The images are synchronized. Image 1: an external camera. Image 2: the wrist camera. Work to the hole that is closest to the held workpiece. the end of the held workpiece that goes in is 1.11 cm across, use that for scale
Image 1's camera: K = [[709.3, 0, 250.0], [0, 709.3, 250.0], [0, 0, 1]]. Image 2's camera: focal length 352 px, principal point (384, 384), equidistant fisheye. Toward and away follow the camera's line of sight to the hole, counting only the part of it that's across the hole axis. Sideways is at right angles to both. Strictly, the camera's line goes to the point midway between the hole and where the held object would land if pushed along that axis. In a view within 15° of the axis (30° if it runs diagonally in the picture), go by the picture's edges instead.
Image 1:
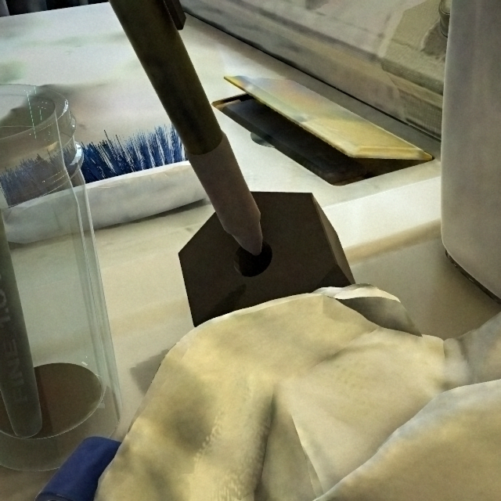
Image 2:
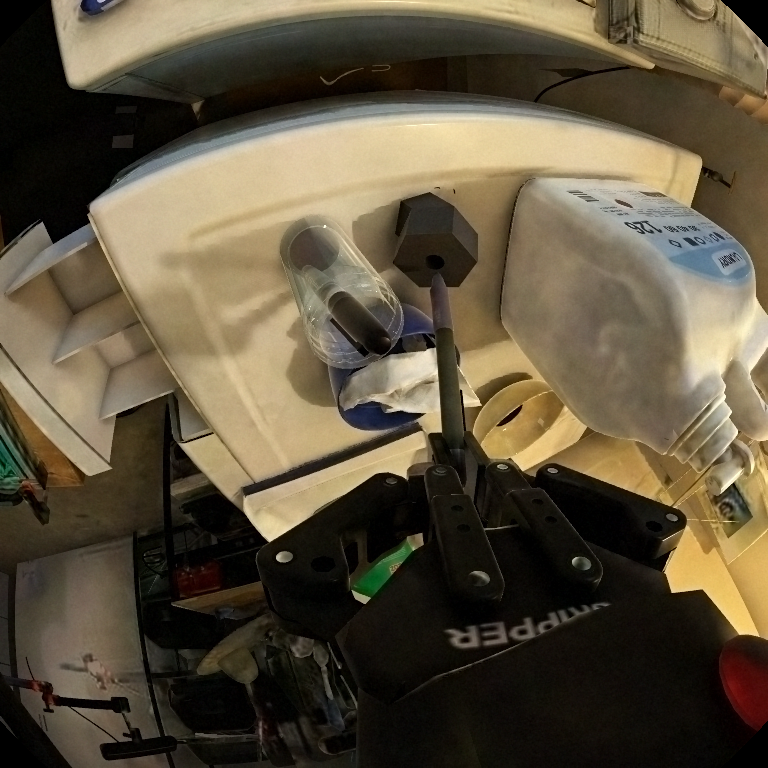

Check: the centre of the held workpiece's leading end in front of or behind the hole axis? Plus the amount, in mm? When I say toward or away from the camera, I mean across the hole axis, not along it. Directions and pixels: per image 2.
Behind, 3.5 mm

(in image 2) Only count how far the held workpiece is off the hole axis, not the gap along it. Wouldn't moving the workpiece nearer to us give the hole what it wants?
Yes

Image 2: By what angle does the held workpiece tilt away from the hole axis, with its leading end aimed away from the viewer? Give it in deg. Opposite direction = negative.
3

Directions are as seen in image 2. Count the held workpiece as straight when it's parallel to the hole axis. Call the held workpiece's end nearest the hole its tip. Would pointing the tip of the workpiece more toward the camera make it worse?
No

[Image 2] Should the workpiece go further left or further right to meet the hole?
left

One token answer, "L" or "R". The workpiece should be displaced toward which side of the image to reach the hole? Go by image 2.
L

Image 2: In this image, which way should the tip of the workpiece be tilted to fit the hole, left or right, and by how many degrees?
Right, 9 degrees
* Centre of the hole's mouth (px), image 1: (252, 257)
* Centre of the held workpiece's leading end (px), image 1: (256, 252)
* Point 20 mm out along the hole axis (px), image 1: (225, 227)
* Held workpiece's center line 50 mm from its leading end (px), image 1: (201, 133)
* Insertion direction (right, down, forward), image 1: [0.38, 0.44, 0.81]
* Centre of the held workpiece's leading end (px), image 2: (436, 273)
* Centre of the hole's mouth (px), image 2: (434, 262)
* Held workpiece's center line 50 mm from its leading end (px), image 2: (444, 336)
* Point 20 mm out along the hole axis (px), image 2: (431, 285)
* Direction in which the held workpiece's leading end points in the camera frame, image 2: [0.01, -0.87, 0.49]
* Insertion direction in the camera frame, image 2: [0.17, -0.88, 0.43]
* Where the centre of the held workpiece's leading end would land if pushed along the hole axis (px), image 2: (437, 266)
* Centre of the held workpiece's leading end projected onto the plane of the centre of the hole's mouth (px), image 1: (264, 260)
